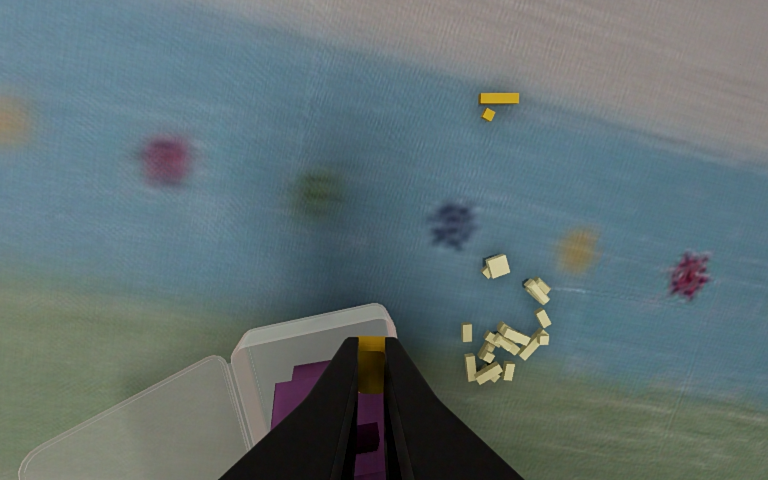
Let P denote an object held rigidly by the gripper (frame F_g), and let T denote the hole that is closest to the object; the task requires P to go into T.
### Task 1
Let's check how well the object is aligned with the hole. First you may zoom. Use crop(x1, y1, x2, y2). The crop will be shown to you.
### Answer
crop(250, 290, 440, 480)
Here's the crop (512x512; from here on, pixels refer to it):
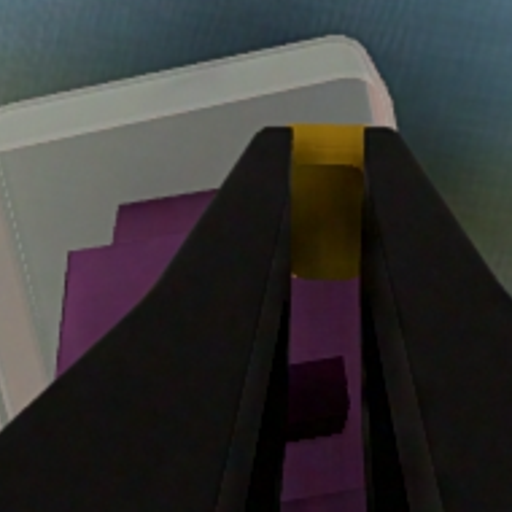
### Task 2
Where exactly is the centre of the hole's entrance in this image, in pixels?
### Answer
[289, 402]
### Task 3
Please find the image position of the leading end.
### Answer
[326, 266]
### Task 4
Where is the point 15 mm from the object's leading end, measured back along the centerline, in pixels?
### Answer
[328, 151]
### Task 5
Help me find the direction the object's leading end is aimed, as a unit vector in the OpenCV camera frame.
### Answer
[-0.03, 0.88, 0.48]
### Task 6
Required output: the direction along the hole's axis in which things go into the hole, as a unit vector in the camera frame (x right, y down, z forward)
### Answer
[0.08, 0.87, 0.49]
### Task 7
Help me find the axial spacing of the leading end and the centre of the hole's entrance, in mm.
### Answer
17.5 mm
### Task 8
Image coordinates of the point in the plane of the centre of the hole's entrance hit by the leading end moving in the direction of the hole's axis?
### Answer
[341, 381]
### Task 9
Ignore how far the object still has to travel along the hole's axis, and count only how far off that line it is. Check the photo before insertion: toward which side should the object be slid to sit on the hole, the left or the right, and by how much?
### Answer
The left, 5.8 mm
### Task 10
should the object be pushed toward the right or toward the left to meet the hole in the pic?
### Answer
toward the left
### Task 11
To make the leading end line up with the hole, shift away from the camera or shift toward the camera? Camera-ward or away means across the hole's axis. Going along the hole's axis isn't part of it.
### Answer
Toward
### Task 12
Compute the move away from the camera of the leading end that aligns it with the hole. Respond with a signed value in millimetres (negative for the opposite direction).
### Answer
-1.2
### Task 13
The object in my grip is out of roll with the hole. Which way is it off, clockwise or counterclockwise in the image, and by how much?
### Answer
Clockwise, by 8°.
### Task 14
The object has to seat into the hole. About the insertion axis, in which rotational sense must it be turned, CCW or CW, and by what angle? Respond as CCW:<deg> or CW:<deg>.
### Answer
CCW:8
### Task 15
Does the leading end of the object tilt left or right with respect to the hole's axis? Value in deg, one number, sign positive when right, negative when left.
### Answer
-6
